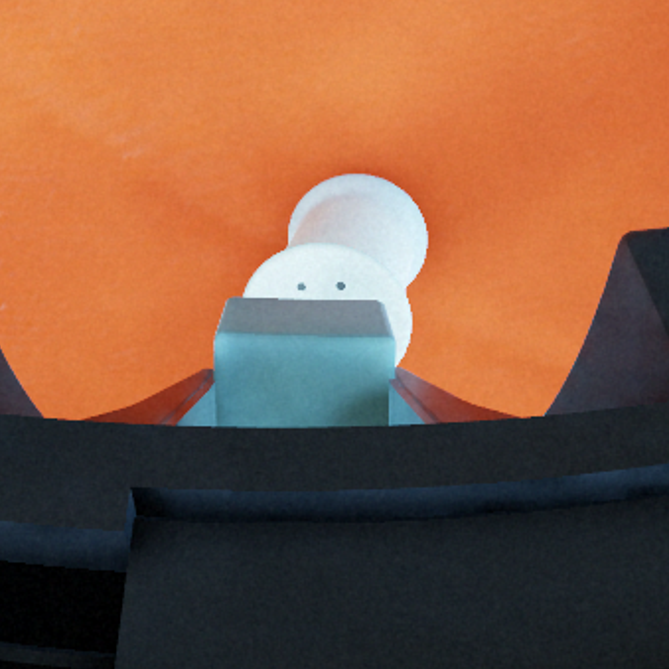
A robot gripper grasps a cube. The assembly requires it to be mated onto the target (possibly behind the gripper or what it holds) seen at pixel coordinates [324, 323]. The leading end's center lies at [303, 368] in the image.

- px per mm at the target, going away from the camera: 5.2
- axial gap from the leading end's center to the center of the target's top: 20.2 mm
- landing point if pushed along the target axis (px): [322, 320]
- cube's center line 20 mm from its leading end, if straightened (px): [280, 425]
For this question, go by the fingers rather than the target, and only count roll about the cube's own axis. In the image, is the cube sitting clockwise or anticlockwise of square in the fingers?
clockwise
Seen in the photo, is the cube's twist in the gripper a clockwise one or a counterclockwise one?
It's a clockwise twist.
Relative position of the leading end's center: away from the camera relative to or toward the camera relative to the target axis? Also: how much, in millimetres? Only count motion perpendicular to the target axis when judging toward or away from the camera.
toward, 0.3 mm
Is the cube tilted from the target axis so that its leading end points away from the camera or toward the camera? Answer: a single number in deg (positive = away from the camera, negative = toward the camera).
10
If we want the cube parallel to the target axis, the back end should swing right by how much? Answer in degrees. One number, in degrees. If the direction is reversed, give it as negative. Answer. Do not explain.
-6
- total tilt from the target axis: 12°
